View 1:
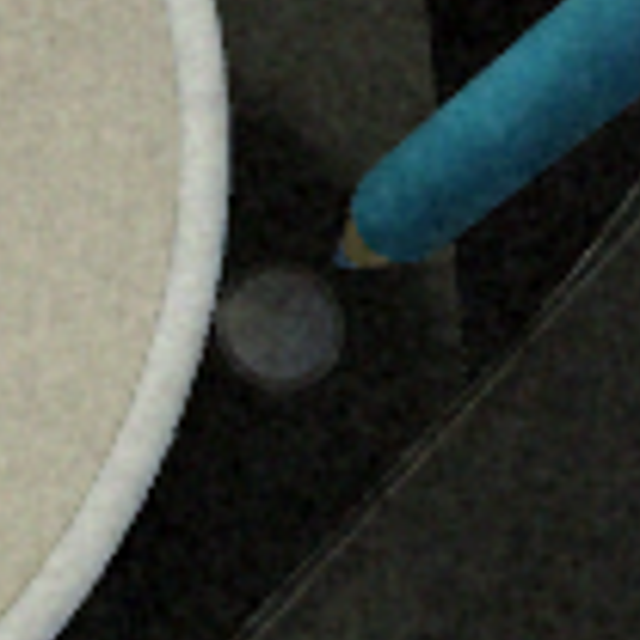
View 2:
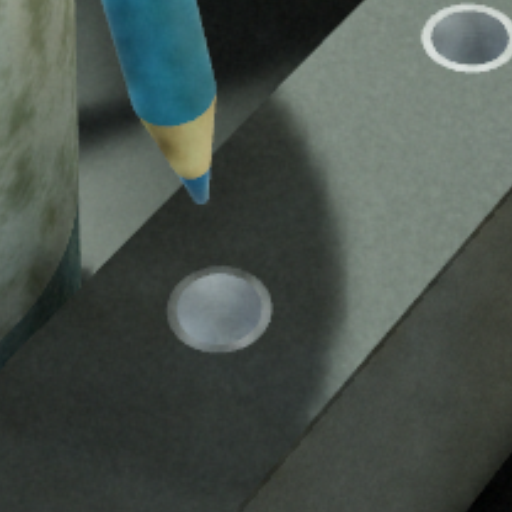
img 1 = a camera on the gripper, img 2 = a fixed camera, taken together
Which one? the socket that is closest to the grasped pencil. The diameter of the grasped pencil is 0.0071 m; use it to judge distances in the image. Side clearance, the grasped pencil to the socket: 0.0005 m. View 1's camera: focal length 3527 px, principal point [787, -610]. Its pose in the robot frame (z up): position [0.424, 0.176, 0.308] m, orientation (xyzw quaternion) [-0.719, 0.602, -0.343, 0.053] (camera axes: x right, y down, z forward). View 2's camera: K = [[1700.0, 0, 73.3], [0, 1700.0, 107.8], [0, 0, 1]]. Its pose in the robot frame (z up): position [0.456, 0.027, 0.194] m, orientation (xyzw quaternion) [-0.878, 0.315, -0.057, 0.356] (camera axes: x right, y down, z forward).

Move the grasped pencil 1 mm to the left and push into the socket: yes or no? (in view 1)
No. That move goes the wrong way. Swing the grasped pencil's back end 3 deg to the right and 4 deg toward the top of the picture, pivoting on its leading end. Shift the grasped pencil 1 mm to the right. Then guide it straight in.
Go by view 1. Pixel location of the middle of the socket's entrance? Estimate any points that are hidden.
[279, 324]
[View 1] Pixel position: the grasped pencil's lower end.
[342, 260]
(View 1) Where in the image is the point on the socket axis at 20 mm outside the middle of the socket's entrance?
[371, 243]
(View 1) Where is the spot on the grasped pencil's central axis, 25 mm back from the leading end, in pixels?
[451, 171]
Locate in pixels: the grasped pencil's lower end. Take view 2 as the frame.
[201, 200]
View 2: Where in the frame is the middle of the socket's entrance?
[219, 308]
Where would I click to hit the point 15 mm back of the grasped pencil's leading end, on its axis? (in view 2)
[172, 90]
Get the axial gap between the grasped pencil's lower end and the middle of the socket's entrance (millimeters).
16
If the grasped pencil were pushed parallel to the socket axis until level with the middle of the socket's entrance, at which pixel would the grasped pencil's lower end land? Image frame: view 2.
[213, 304]
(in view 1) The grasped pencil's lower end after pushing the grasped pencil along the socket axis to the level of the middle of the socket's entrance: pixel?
[270, 324]
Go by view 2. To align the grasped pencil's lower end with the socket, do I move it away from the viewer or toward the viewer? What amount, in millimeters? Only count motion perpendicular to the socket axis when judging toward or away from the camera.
0 mm
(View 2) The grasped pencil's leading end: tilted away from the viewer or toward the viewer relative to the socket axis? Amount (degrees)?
0 deg
